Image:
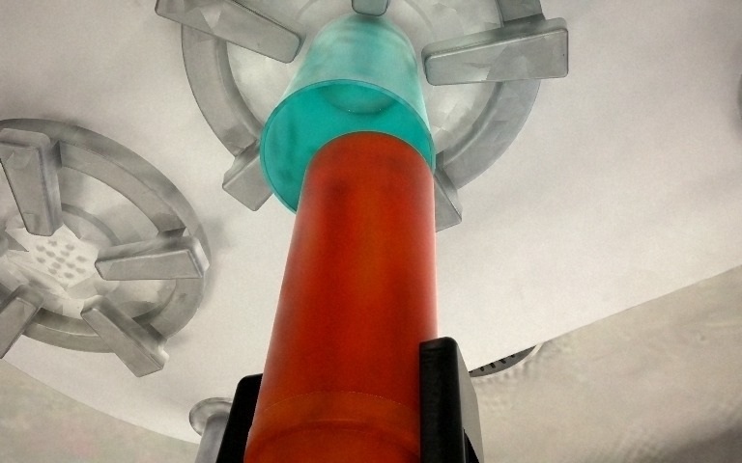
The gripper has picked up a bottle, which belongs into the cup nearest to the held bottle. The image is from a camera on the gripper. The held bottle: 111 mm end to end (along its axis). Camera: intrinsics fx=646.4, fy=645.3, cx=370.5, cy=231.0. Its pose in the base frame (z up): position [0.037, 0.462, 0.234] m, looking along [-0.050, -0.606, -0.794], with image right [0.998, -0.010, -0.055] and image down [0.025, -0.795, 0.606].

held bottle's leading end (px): (368, 185)
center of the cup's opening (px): (347, 162)
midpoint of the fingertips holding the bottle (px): (358, 382)
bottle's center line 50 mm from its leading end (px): (355, 315)
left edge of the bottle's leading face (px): (304, 176)
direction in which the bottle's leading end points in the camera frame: [0.06, -0.62, 0.78]
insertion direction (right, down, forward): [0.05, -0.61, 0.79]
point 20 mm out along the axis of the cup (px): (340, 203)
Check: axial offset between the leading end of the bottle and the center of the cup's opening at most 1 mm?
no
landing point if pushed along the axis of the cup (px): (369, 178)
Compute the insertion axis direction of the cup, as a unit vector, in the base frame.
[0.00, 0.00, -1.00]
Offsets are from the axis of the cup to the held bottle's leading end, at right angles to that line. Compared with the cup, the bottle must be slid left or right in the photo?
Left
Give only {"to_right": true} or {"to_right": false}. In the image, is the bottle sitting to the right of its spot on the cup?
{"to_right": true}
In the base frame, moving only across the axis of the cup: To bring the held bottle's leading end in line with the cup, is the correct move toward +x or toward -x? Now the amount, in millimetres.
-x, 6 mm
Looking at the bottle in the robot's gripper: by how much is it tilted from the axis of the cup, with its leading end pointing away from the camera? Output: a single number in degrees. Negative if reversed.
-1
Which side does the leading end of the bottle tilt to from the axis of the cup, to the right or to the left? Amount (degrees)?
0 degrees
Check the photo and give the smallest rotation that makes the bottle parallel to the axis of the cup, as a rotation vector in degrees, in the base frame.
[-1, 0, 0]
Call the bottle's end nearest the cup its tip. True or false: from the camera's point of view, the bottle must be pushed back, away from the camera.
False
